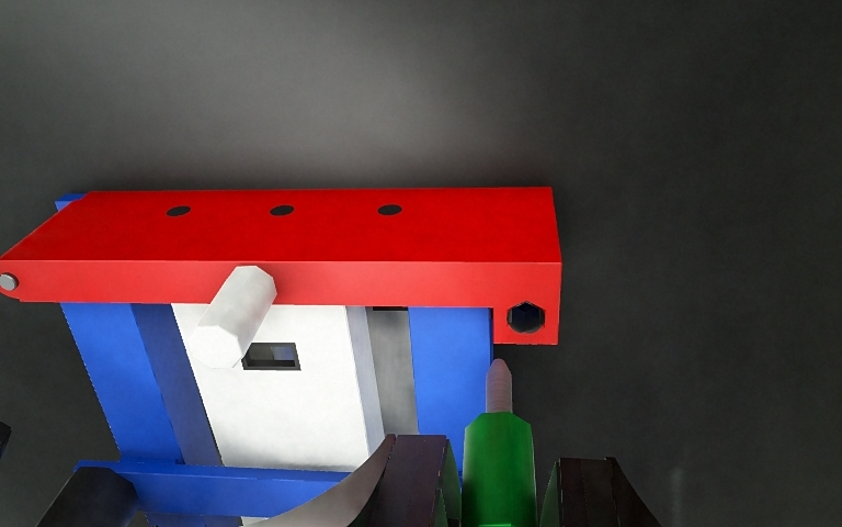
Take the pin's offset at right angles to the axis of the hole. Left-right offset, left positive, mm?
7 mm

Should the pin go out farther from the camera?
No

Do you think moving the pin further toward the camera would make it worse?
No
